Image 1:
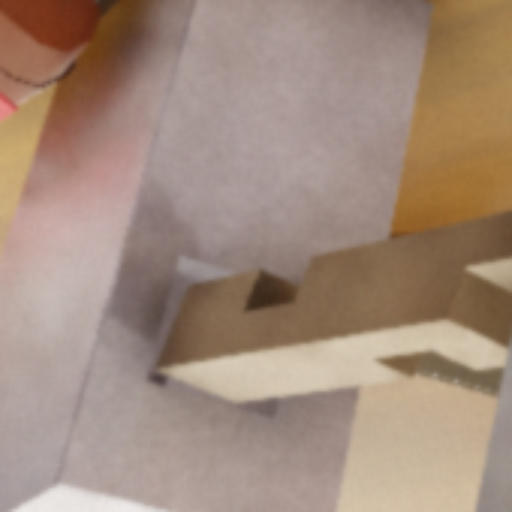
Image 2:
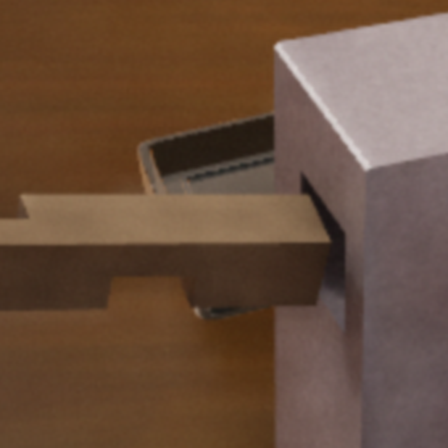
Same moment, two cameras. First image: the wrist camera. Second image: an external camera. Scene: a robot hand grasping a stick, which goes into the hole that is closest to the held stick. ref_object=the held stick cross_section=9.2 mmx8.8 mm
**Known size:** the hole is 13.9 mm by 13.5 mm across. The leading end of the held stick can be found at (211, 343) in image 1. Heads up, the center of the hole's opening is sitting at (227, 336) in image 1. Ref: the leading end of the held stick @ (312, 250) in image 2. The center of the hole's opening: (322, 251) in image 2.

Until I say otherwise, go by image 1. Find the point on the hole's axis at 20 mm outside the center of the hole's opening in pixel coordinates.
(323, 278)
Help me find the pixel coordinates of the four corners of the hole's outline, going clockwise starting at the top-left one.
(179, 255), (301, 295), (274, 418), (146, 381)
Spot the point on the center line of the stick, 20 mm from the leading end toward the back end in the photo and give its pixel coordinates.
(314, 325)
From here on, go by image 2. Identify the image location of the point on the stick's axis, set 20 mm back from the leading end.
(138, 251)
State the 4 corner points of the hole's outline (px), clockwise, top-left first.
(301, 170), (345, 233), (344, 333), (300, 268)
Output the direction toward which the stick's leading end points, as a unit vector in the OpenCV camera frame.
[0.89, -0.01, 0.46]
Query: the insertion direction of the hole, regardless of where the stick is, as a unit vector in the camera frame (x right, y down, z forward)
[0.88, -0.19, 0.43]
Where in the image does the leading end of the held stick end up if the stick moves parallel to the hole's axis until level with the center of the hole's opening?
(329, 246)
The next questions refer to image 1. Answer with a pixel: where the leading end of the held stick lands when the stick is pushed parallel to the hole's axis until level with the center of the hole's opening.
(202, 349)
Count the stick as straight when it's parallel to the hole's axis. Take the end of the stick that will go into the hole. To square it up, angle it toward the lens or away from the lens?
Toward the lens
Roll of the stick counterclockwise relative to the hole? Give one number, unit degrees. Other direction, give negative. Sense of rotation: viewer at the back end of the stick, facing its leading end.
-4
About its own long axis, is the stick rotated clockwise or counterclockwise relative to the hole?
Clockwise
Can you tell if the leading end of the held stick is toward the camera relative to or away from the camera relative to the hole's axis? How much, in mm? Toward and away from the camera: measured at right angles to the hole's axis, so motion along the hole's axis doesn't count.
3.0 mm toward
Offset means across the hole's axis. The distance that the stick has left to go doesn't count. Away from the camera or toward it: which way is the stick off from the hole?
toward
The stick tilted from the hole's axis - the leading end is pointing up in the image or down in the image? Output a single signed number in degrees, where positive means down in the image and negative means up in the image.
-10
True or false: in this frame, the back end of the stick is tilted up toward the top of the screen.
False
